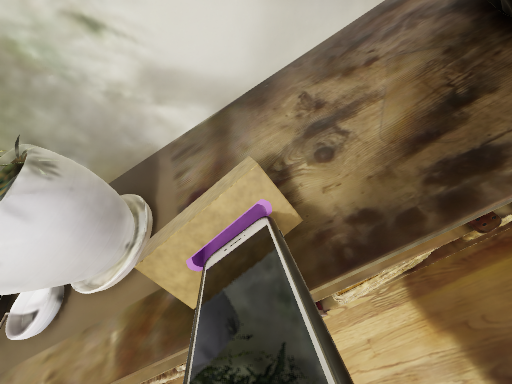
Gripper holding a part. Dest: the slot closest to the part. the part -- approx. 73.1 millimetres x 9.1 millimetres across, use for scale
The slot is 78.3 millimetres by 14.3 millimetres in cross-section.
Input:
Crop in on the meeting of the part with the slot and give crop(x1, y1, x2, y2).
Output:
crop(100, 134, 350, 384)
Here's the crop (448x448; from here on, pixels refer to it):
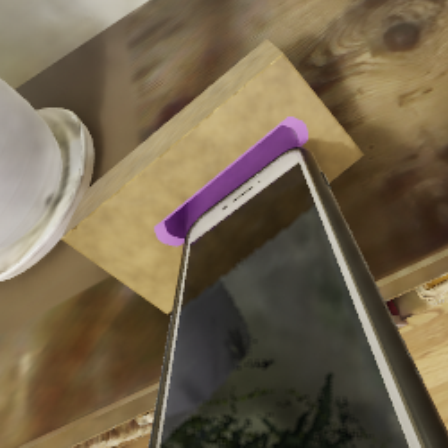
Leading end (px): (247, 187)
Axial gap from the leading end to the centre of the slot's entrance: 1.9 mm
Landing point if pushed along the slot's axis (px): (247, 185)

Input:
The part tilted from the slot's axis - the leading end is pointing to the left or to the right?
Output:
Right

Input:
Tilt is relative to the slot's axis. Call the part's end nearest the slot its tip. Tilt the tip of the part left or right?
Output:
Left

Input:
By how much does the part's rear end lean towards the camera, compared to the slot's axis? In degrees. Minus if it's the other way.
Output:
1.2

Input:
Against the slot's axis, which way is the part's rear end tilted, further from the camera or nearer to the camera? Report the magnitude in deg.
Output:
Nearer, 1.2°

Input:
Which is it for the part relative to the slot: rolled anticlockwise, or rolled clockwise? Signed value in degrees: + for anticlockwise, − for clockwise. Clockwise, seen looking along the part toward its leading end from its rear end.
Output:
-0.8

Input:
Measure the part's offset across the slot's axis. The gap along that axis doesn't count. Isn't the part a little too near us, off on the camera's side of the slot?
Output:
No

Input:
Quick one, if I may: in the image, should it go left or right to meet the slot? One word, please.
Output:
left
